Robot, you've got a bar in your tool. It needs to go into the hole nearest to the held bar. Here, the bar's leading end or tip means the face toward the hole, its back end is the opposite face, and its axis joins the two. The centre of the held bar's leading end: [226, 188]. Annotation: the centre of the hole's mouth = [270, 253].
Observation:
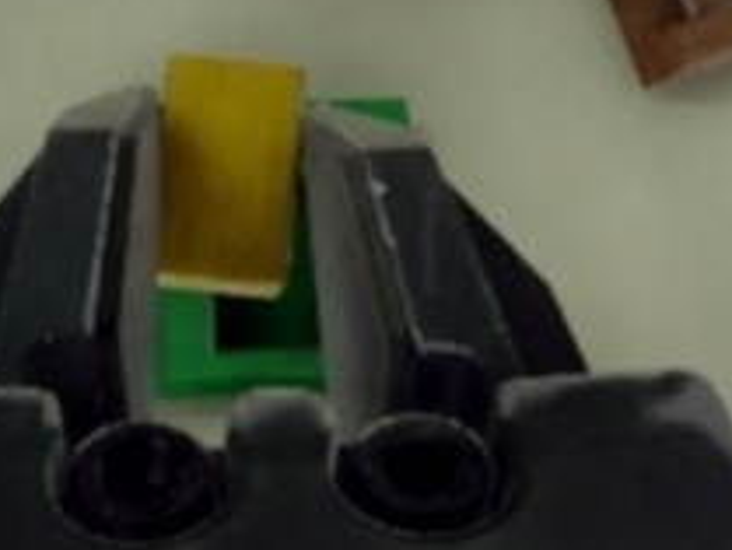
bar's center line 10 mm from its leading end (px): [226, 173]
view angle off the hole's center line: 6°
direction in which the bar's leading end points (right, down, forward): [-0.03, 0.27, 0.96]
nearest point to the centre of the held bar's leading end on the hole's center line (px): [273, 242]
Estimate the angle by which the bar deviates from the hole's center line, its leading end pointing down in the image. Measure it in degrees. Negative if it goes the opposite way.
1
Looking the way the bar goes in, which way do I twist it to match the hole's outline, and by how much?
Counterclockwise, 8°
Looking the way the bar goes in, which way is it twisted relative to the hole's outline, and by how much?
Clockwise, 8°
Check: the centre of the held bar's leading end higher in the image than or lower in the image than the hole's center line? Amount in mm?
6.8 mm higher
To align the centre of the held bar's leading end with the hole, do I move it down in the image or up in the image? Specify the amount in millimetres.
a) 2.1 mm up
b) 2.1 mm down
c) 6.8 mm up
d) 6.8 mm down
d
